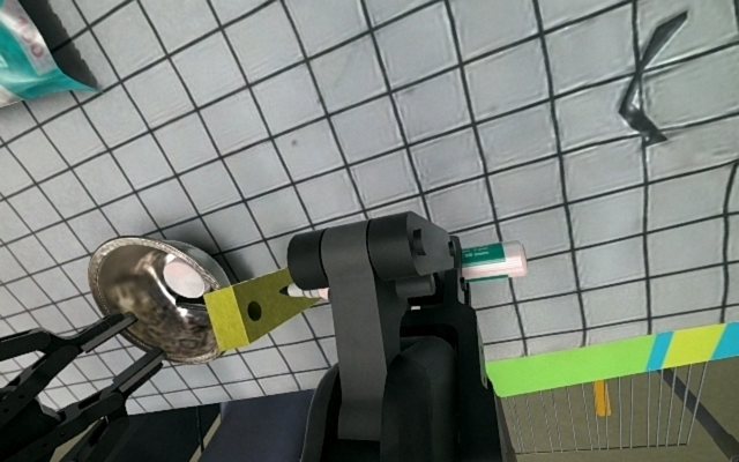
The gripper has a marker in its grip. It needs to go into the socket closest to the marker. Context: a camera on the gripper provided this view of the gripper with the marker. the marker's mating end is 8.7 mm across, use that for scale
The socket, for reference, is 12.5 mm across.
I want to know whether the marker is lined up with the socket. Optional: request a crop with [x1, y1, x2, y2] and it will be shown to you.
[180, 240, 300, 360]
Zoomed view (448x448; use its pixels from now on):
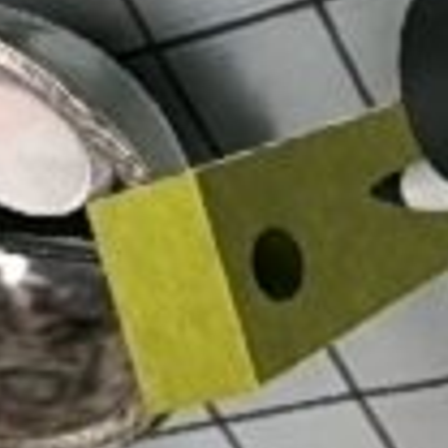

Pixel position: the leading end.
(371, 192)

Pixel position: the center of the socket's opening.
(278, 263)

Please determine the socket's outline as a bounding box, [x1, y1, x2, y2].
[251, 226, 303, 301]

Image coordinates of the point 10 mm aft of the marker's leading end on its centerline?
(425, 184)

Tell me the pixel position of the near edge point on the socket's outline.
(252, 271)

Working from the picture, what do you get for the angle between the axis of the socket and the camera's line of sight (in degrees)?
50°

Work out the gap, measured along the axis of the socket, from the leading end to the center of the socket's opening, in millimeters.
24 mm

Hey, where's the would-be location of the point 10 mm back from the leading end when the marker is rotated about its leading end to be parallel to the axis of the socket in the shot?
(424, 177)

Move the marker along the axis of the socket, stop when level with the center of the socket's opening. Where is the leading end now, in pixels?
(248, 227)

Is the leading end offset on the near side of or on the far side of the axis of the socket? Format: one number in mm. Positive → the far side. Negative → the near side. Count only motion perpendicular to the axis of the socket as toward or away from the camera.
-5

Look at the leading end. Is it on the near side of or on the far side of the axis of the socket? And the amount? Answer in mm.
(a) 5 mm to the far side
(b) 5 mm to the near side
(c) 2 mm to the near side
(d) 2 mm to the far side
b
